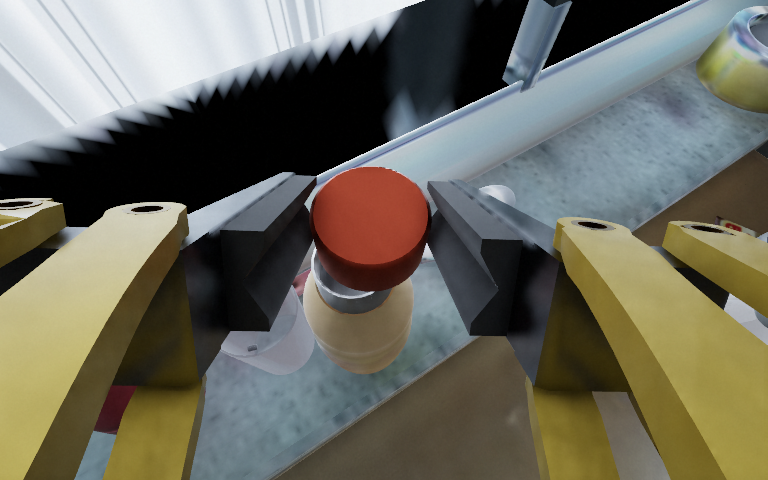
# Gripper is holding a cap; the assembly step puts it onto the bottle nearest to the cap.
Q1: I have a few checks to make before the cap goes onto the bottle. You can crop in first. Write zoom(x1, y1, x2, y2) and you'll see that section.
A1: zoom(290, 130, 490, 330)
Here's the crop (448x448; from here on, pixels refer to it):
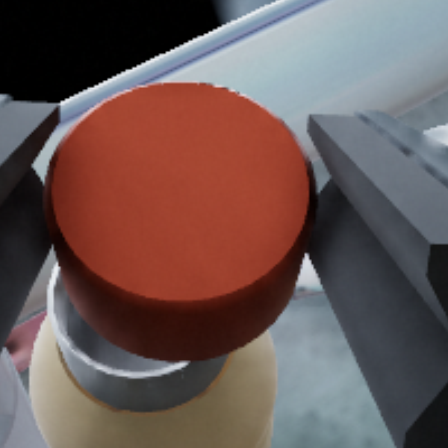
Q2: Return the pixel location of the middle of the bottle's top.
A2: (141, 292)
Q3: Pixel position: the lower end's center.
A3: (180, 247)
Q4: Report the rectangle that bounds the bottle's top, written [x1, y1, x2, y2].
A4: [46, 211, 235, 382]
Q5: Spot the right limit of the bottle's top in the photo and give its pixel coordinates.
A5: (235, 283)
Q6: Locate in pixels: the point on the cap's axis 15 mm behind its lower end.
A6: (181, 201)
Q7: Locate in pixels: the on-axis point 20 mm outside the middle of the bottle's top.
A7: (134, 242)
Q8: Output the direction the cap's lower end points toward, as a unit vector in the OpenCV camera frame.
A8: [-0.03, 0.46, 0.88]
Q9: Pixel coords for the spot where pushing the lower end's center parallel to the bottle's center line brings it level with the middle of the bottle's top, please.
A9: (183, 303)
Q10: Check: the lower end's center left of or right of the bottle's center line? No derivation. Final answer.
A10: Right
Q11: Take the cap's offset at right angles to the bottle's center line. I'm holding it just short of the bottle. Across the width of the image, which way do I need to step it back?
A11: To the left.
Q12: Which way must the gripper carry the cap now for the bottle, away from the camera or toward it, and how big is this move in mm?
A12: Away from the camera, 3.2 mm.
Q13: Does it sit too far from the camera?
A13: No.
